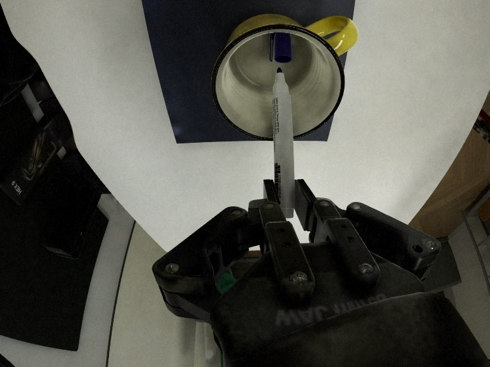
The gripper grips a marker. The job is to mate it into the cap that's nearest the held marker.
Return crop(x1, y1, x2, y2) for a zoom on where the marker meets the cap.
crop(230, 10, 330, 110)
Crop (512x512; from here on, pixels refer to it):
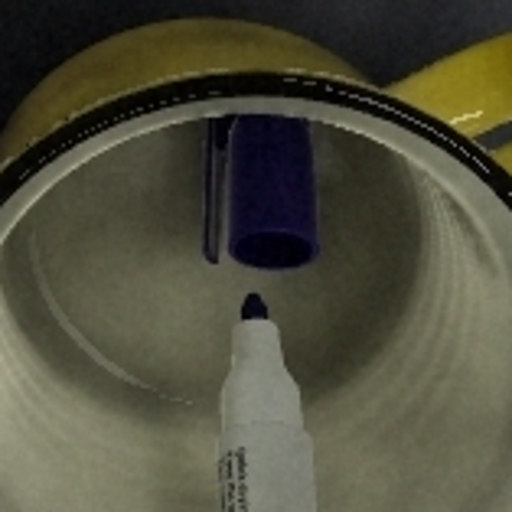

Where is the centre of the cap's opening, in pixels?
(273, 250)

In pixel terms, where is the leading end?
(252, 293)

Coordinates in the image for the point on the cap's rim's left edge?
(234, 250)

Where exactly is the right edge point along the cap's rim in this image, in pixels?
(312, 251)

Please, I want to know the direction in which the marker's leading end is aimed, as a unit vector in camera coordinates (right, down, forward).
[0.00, -1.00, 0.09]

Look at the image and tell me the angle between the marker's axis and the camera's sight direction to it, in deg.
56°

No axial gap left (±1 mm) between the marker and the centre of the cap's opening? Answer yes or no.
no

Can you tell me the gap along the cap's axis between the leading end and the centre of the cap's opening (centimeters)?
1.01 cm

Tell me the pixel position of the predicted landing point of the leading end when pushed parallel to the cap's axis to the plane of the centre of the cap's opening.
(252, 241)

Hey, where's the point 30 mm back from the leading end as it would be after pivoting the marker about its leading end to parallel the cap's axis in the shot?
(253, 461)

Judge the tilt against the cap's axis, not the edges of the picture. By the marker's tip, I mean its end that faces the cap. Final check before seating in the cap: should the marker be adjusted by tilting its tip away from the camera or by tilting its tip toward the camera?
It should be adjusted by tilting its tip 7° toward the camera.

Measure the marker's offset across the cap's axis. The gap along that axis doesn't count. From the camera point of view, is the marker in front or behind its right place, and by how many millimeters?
In front, 3.1 mm

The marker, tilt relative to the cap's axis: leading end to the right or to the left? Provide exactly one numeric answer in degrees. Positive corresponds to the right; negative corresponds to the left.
-3

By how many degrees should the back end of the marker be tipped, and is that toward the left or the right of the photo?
3°, toward the left.
